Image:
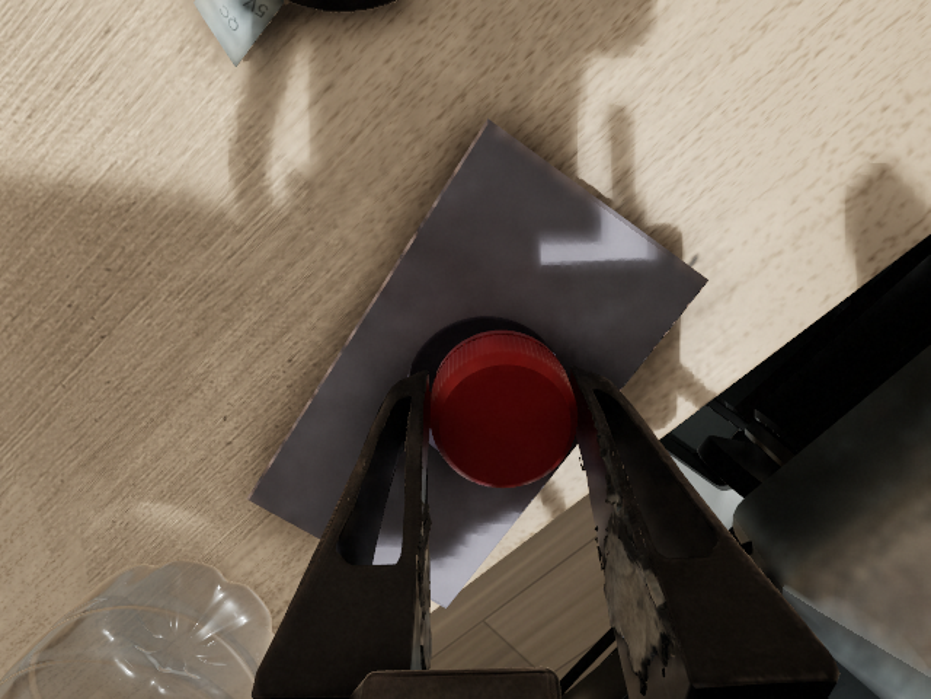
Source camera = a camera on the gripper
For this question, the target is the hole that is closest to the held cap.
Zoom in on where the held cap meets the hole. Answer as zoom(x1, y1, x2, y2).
zoom(350, 220, 730, 600)
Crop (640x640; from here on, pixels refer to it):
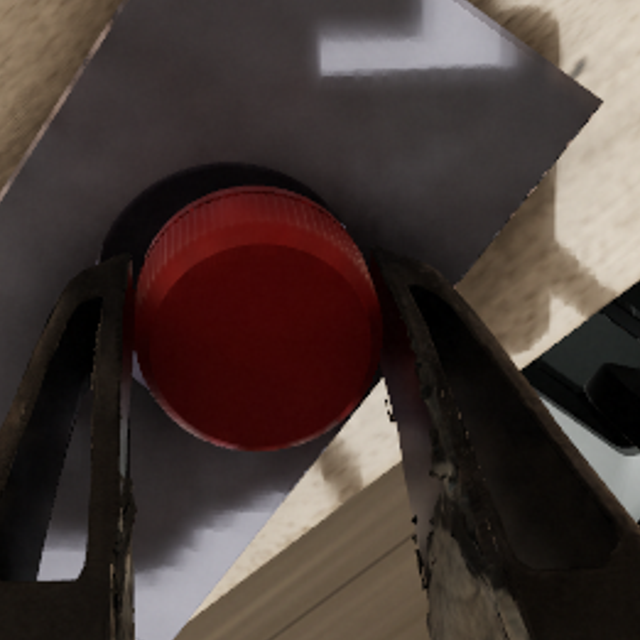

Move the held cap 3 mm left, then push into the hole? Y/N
Yes. It's already straight, so go ahead.
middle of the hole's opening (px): [227, 292]
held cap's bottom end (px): [251, 295]
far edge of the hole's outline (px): [243, 411]
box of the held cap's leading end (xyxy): [138, 185, 365, 396]
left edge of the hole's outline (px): [95, 309]
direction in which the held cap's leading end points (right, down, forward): [0.00, -0.29, 0.96]
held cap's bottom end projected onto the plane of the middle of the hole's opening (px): [251, 291]
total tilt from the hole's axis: 0 deg
